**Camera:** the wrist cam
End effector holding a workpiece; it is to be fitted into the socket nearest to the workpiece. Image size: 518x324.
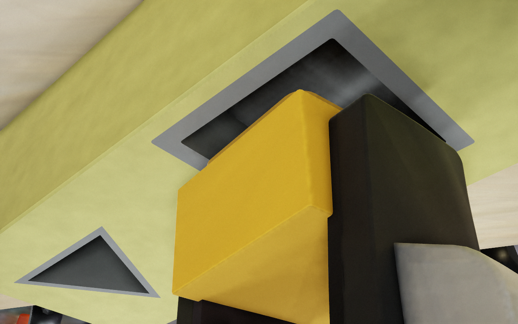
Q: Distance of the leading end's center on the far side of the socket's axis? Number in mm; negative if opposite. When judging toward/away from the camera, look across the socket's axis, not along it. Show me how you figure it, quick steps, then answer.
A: Leading end at (305, 156), socket at (314, 142)
Gap along the axis ≈ 1.2 mm
Pushed straight in, it lands at (305, 151)
Its miss has a component of 8.0 px away from the camera
Scale that way ≈ 3.65 px/mm
Offset = 8.0 / 3.65 = 2.2 mm
Final answer: 2.2
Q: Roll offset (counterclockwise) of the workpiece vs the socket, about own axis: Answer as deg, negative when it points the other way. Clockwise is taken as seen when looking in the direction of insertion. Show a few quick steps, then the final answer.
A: Across its leading end, its midline runs from (245, 128) to (359, 181)
Matched to the socket, that would run from (253, 121) to (350, 186)
So it's rolled about 9° counterclockwise
Final answer: 9
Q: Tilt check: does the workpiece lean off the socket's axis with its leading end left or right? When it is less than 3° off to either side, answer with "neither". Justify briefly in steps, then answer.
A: Leading end at (305, 156)
20 mm back along its center line: (315, 260)
If it were straight, that would be at (316, 258)
The difference has a component of 0.7 px left
At about 6.52 px/mm, that's 0.7 / 6.52 = 0.1 mm
Its tail end leans asin(0.1 / 20) = 0° that way
Final answer: neither
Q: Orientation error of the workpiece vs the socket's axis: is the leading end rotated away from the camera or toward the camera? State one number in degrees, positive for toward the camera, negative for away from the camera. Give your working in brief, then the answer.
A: Leading end at (305, 156)
20 mm back along its center line: (315, 260)
If it were straight, that would be at (316, 258)
The difference has a component of 2.4 px away from the camera
At about 3.17 px/mm, that's 2.4 / 3.17 = 0.8 mm
Its tail end leans asin(0.8 / 20) = 2° that way, so its leading end points toward the camera
Final answer: 2
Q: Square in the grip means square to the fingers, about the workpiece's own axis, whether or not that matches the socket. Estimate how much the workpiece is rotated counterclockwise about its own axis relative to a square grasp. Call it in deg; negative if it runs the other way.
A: 0
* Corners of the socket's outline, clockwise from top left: (179, 142), (332, 37), (447, 142), (302, 215)
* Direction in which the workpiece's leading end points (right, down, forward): [-0.03, -0.81, 0.59]
